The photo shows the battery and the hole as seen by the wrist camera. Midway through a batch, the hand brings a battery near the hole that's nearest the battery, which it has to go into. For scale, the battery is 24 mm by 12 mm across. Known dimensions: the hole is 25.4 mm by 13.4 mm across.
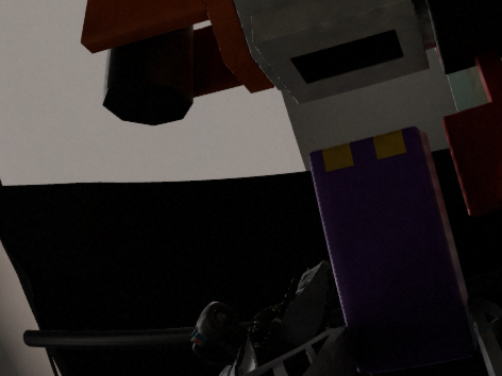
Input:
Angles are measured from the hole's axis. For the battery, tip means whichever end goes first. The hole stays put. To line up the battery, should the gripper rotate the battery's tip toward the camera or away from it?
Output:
Rotate the tip 15° away from the camera.

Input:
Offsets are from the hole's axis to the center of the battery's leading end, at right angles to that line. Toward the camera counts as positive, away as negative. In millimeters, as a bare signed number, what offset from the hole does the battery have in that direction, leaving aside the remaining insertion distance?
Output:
1.9

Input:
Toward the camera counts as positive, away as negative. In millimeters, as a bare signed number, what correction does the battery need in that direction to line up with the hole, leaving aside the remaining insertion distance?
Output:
-1.9

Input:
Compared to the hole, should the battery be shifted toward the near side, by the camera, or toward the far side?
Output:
Toward the far side, 1.9 mm.
